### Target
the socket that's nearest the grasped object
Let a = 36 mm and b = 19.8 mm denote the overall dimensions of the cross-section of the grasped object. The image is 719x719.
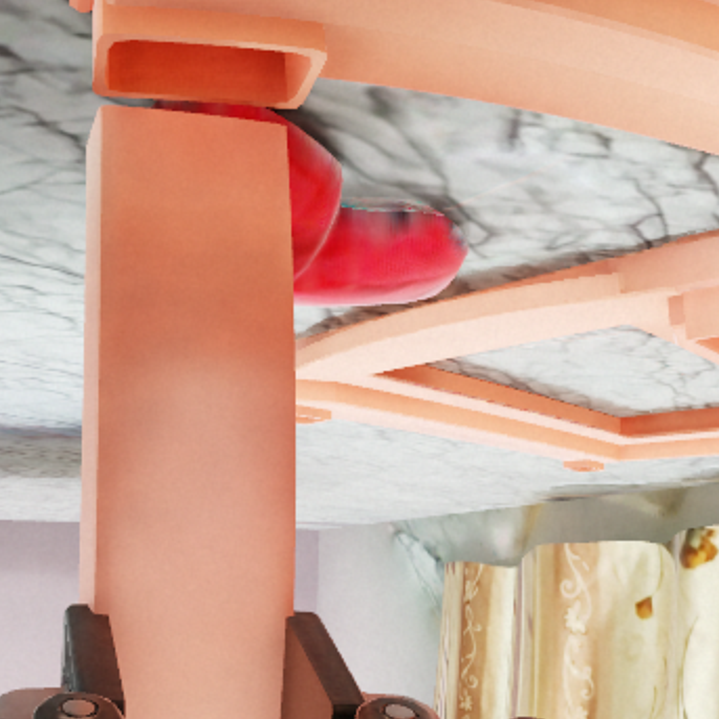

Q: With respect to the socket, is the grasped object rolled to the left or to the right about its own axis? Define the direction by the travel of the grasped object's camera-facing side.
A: Right
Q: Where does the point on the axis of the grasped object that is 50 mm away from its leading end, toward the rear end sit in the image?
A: [187, 383]
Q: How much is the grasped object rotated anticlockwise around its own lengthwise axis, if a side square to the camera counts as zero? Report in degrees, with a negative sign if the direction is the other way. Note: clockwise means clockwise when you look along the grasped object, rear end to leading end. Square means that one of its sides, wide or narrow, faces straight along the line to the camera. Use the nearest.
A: -13
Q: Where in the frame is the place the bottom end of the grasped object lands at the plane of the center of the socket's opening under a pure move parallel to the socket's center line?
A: [183, 106]
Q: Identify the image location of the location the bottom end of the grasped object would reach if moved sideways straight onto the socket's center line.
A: [207, 103]
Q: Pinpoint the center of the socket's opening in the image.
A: [206, 71]
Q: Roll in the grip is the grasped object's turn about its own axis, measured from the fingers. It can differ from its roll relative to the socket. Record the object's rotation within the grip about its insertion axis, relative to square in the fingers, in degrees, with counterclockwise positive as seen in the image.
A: -3°
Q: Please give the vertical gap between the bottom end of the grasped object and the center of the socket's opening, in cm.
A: 0.7 cm
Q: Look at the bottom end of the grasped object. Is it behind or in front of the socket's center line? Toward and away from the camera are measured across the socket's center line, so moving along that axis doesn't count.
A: Behind
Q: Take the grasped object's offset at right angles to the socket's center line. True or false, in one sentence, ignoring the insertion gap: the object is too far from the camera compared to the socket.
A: True, it is too far from the camera.
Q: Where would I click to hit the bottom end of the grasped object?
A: [184, 136]
